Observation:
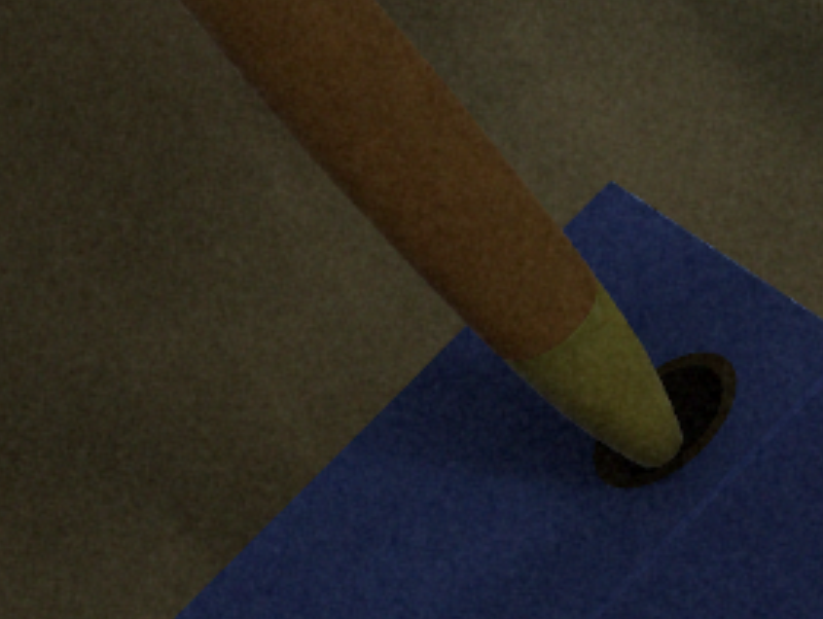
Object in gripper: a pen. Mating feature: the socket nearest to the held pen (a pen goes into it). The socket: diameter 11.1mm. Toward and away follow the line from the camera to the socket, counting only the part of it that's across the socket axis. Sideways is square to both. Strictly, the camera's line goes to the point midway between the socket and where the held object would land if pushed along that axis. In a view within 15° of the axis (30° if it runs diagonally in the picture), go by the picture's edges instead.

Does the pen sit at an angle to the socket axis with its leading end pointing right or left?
Left
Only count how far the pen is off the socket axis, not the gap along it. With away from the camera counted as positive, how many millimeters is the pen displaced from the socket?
-6.3 mm
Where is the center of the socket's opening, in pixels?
(664, 419)
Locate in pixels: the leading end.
(662, 450)
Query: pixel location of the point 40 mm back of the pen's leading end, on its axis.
(359, 98)
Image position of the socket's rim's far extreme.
(639, 392)
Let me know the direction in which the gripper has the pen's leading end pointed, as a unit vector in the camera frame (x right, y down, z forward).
[0.49, 0.67, 0.57]
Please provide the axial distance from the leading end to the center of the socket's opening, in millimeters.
2.1 mm
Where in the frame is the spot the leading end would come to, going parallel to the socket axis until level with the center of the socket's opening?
(678, 466)
